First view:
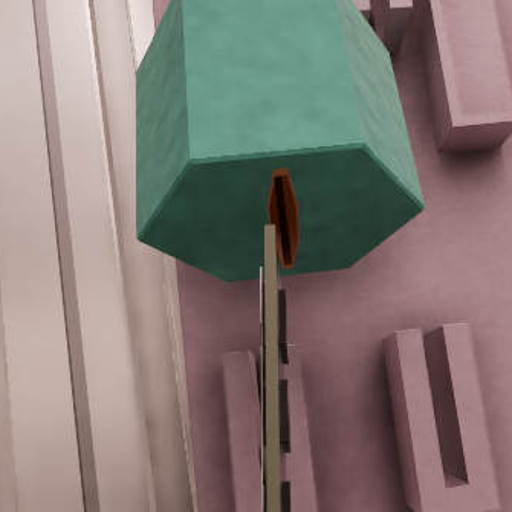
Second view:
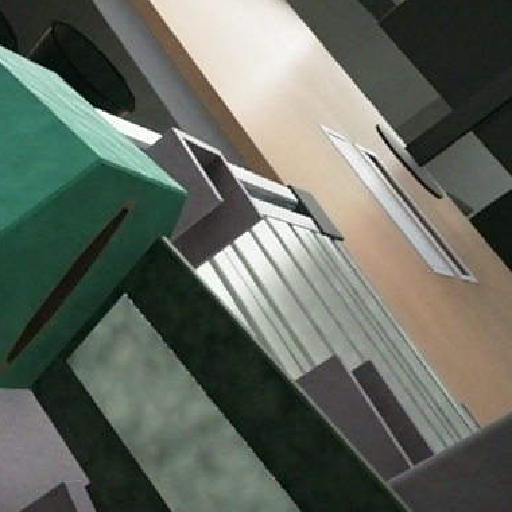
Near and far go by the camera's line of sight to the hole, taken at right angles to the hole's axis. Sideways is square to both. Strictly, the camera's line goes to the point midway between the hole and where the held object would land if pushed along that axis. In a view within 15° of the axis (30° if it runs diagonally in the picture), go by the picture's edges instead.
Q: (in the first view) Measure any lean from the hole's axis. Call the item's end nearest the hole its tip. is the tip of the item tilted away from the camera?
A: no

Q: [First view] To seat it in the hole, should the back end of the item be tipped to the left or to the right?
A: right

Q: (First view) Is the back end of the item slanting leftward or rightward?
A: It slants leftward.

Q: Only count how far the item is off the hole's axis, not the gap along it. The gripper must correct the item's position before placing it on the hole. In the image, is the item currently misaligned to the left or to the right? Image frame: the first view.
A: To the left

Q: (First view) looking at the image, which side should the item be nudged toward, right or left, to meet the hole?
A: right

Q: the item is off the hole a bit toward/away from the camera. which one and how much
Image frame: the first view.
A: toward, 1.9 mm
